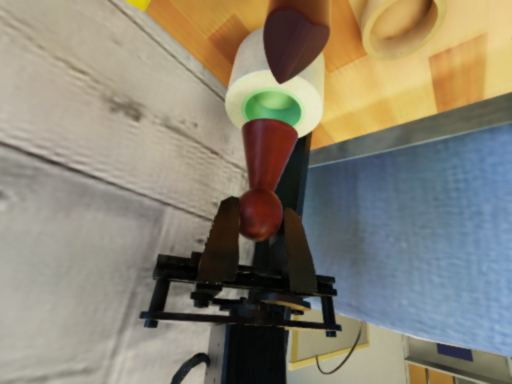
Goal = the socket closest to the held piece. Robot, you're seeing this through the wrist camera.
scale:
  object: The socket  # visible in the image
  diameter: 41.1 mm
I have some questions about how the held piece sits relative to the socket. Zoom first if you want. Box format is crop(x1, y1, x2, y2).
crop(160, 50, 400, 290)
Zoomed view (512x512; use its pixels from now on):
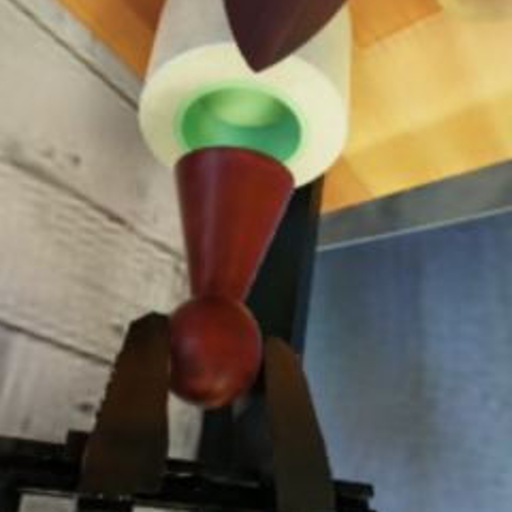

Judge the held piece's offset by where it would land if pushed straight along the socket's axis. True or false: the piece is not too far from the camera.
True

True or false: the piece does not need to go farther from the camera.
False
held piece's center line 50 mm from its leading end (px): (211, 331)

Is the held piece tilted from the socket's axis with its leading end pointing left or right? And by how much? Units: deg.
0°
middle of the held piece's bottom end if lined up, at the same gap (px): (233, 186)
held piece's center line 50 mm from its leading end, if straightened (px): (213, 324)
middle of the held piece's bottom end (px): (234, 177)
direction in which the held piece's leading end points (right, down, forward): [0.14, -0.97, 0.22]

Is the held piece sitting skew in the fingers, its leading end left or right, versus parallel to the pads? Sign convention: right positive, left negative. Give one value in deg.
-1

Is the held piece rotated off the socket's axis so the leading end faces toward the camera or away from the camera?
toward

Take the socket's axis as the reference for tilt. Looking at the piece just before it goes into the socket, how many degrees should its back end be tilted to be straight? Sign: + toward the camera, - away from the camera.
+9°
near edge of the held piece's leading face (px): (238, 145)
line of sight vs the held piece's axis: 63°
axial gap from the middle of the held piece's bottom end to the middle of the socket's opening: 21 mm
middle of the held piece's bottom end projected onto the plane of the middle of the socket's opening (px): (241, 126)
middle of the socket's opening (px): (240, 135)
